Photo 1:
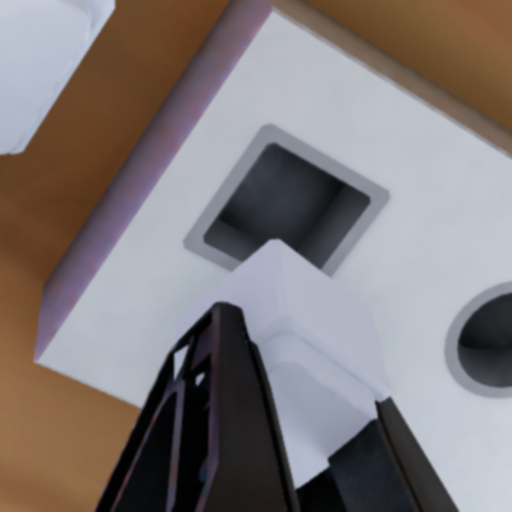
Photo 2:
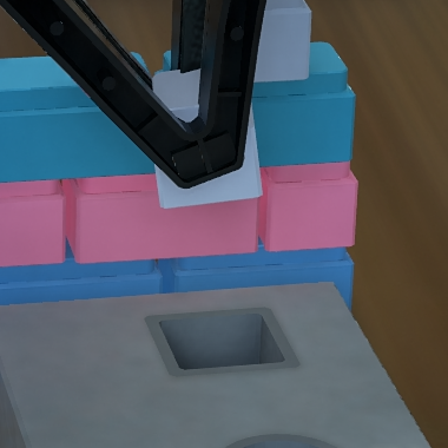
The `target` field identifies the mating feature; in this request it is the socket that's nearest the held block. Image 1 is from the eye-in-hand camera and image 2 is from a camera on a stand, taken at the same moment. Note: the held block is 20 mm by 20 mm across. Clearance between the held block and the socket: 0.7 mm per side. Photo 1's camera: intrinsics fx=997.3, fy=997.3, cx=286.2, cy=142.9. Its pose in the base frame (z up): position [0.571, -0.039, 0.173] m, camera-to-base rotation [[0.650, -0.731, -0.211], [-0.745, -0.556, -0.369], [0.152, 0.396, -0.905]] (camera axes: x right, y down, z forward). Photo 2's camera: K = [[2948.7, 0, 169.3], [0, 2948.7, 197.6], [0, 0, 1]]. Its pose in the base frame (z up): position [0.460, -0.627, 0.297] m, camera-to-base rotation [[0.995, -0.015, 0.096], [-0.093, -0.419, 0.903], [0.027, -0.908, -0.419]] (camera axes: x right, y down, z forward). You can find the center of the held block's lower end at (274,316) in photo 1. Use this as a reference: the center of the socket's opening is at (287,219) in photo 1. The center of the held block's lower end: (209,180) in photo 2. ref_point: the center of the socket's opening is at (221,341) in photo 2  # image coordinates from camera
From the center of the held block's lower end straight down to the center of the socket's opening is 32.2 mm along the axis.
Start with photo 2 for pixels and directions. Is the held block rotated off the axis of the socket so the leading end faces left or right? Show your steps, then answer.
Leading end at (209,180)
20 mm back along its center line: (197,89)
If it were straight, that would be at (212,86)
The difference has a component of 14.9 px left
At about 5.16 px/mm, that's 14.9 / 5.16 = 2.9 mm
Its rear end leans asin(2.9 / 20) = 8° that way, so its leading end points right
So: right
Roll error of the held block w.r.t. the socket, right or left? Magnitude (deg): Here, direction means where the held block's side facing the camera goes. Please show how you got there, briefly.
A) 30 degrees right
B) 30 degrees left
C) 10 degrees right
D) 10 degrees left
Across its leading end, its midline runs from (159,186) to (260,174)
Matched to the socket, that would run from (160,190) to (258,170)
So it's rolled about 10° left
So: D
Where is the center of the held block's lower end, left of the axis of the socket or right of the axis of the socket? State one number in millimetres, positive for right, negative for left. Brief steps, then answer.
Leading end at (209,180), socket at (221,341)
Gap along the axis ≈ 32.2 mm
Pushed straight in, it lands at (204,326)
Its miss has a component of 17.5 px left
Scale that way ≈ 4.99 px/mm
Offset = 17.5 / 4.99 = 3.5 mm
So: -3.5
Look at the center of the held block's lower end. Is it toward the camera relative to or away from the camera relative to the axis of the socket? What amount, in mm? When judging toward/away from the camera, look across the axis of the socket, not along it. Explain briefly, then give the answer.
Photo 2: leading end at (209,180), socket at (221,341)
Photo 1: leading end at (274,316), socket at (287,219)
Let g be the gap along the axis, d the offset away from photo 2's camera, and s the offset to the right in photo 2
s ≈ -3.5 mm
In photo 2 it looks 31.5 mm out along the axis: 0.89 g + 0.46 d = 31.5
In photo 1 it looks 12.1 mm out along the axis: 0.49 g - 0.79 d - 0.38 s = 12.1
Solving: g = 32.1 mm, d = 6.3 mm
So: away, 6.3 mm
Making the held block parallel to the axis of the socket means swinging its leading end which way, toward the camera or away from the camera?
toward
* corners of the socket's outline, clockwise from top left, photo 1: (270,139), (373,198), (303,293), (199,240)
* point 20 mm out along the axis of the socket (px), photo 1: (307,281)
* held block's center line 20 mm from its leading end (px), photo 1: (286,427)
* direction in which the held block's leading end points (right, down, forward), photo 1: [-0.08, -0.52, 0.85]
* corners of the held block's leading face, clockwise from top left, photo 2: (157,163), (257,151), (263,197), (160,210)
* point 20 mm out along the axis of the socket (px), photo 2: (224,250)
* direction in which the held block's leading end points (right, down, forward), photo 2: [0.12, 0.88, 0.46]
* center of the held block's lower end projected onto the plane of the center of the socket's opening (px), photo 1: (247,210)
